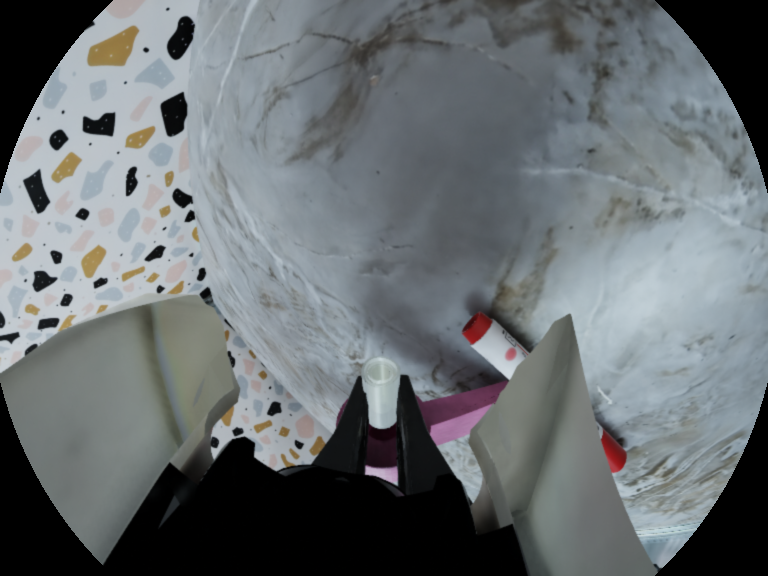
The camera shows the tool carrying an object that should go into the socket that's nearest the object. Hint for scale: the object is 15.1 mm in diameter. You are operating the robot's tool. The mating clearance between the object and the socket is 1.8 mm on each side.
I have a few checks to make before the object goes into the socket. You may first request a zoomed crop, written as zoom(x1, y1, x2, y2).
zoom(340, 350, 450, 460)
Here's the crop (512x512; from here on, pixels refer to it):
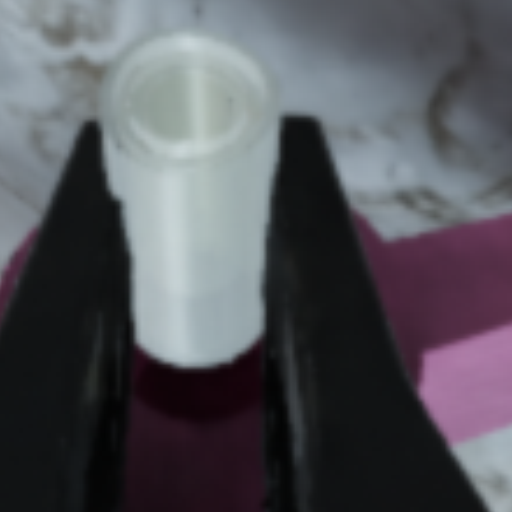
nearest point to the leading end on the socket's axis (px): [198, 316]

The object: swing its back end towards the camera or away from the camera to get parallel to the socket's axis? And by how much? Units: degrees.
5° towards
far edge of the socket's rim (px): [193, 264]
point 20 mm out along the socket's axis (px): [193, 265]
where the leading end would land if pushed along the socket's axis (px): [198, 328]

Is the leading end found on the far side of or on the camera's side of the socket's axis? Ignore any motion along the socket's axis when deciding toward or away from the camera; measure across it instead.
far side
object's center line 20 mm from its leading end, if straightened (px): [187, 217]
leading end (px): [196, 303]
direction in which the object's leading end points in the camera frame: [0.01, 0.82, 0.58]
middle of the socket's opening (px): [201, 341]
